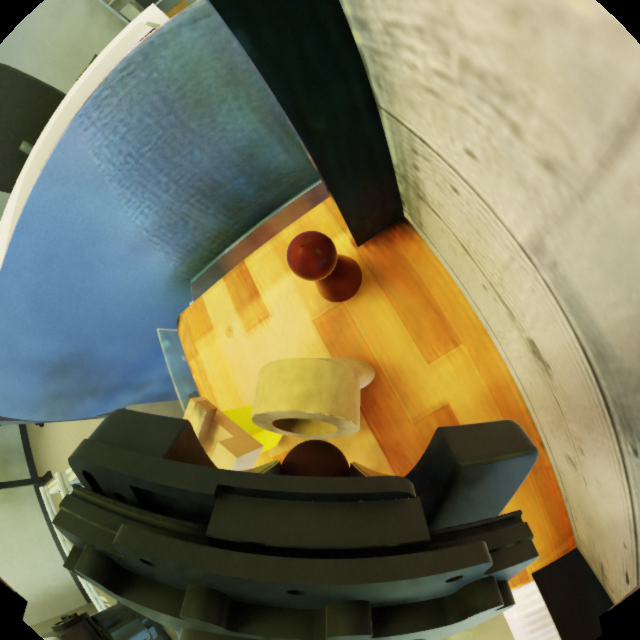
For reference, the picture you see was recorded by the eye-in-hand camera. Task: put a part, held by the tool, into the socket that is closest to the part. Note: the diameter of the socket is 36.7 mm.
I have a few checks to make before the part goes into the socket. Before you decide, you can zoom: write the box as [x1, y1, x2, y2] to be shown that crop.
[230, 370, 410, 550]
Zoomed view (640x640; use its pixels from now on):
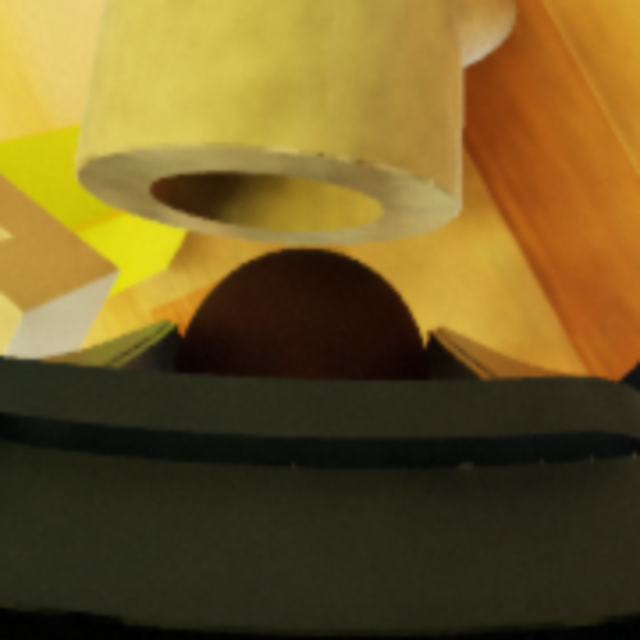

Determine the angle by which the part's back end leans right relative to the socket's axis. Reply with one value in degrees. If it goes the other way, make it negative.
-1

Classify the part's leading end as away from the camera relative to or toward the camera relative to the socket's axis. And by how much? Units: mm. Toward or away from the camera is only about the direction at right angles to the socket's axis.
Unclear from this view: probably between 3.0 mm toward and 8.0 mm away. A closer look or another angle would help.

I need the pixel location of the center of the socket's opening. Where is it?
(265, 204)

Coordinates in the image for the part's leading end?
(313, 249)

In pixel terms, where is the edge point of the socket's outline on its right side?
(383, 213)

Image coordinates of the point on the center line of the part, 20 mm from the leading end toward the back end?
(303, 372)

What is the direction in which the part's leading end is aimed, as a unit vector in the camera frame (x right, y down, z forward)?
[0.08, -0.82, 0.57]

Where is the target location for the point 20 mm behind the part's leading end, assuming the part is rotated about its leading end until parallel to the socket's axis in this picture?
(304, 373)

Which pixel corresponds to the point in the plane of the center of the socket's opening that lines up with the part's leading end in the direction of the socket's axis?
(316, 214)
